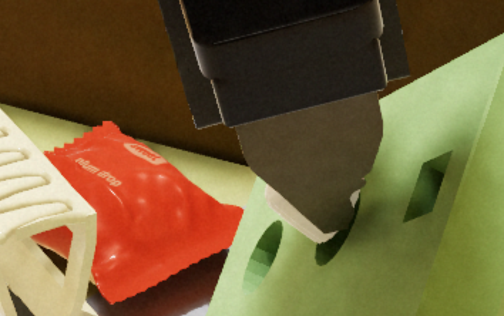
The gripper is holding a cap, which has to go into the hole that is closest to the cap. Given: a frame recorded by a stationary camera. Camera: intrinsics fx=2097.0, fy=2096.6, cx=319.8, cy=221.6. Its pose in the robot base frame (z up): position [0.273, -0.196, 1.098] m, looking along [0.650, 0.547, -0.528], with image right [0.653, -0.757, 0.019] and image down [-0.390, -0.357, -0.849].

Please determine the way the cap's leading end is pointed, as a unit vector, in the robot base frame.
[0.56, -0.59, -0.58]
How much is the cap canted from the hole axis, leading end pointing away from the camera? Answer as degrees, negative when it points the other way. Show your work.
If it were straight, the cap would be seen about 72° from end-on
It's seen about 69° from end-on
Its back end leans 72 - 69 = 3° nearer to the camera, so its leading end points further from the camera
Answer: 3
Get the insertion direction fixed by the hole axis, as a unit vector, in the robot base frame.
[0.60, -0.64, -0.49]
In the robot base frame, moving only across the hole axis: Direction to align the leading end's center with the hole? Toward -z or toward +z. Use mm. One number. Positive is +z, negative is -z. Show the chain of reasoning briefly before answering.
Move toward the bottom of the picture ≈ 2.8 mm, along [-0.63, 0.01, -0.78]
Move further from the camera ≈ -1.2 mm, along [0.50, 0.77, -0.40]
z: 2.8 × -0.78 + -1.2 × -0.4 = -1.7 mm
Answer: -1.7
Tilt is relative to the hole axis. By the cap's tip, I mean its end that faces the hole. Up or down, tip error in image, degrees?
Down 6°
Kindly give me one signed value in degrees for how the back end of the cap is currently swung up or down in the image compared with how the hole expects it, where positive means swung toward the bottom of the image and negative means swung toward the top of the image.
-6°
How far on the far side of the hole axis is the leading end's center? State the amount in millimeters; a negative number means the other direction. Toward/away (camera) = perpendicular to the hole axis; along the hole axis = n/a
1.2
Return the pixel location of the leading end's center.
x=336, y=209
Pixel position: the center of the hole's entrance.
x=337, y=225
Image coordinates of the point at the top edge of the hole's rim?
x=357, y=184
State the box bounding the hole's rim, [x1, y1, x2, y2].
[315, 184, 360, 266]
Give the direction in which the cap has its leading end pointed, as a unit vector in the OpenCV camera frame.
[0.80, 0.49, 0.35]
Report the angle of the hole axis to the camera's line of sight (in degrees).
72
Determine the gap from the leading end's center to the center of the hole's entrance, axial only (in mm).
1.2
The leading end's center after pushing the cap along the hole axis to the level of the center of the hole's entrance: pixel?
x=342, y=211
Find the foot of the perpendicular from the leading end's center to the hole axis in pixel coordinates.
x=332, y=222
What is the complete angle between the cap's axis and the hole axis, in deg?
6
